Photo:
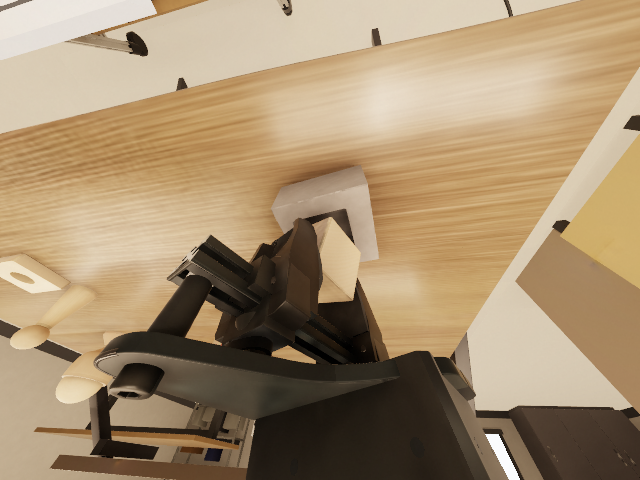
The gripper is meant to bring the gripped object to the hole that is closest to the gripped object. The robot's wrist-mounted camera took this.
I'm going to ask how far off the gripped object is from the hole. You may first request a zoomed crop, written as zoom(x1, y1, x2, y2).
zoom(270, 190, 380, 300)
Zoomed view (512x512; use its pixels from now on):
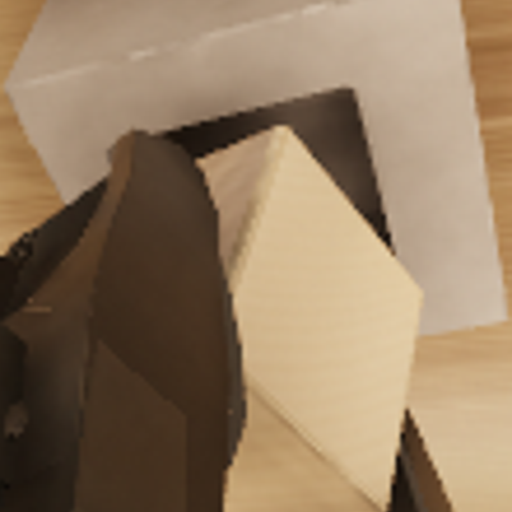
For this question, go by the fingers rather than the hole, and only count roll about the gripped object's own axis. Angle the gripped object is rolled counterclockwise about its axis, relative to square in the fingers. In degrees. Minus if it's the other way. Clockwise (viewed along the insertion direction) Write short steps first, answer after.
Across its leading end, its midline runs from (183, 162) to (327, 318)
Square in the fingers, that would run from (183, 162) to (327, 318)
So it's rolled about 0°
So: 0
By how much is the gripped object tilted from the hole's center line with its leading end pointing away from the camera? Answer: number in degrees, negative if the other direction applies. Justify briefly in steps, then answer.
If it were straight, the gripped object would be seen about 40° from end-on
It's seen about 51° from end-on
Its rear end leans 51 - 40 = 11° away from the camera, so its leading end points toward the camera
So: -11
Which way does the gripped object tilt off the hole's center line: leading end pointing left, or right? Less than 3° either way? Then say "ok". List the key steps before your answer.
Leading end at (260, 245)
10 mm back along its center line: (239, 308)
If it were straight, that would be at (258, 300)
The difference has a component of 18.5 px left
At about 8.53 px/mm, that's 18.5 / 8.53 = 2.2 mm
Its rear end leans asin(2.2 / 10) = 13° that way, so its leading end points right
So: Right
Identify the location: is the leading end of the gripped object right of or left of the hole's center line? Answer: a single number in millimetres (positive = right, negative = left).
0.4
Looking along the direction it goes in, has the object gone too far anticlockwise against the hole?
Yes
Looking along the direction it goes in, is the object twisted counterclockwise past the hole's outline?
Yes.
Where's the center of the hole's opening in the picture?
(258, 221)
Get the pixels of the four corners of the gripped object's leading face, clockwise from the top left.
(97, 197), (286, 120), (428, 295), (242, 338)
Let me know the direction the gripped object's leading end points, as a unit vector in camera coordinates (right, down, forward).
[0.26, -0.73, 0.63]
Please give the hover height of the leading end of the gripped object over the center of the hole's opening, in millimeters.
4.5 mm
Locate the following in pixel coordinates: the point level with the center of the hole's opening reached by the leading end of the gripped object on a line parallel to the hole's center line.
(261, 223)
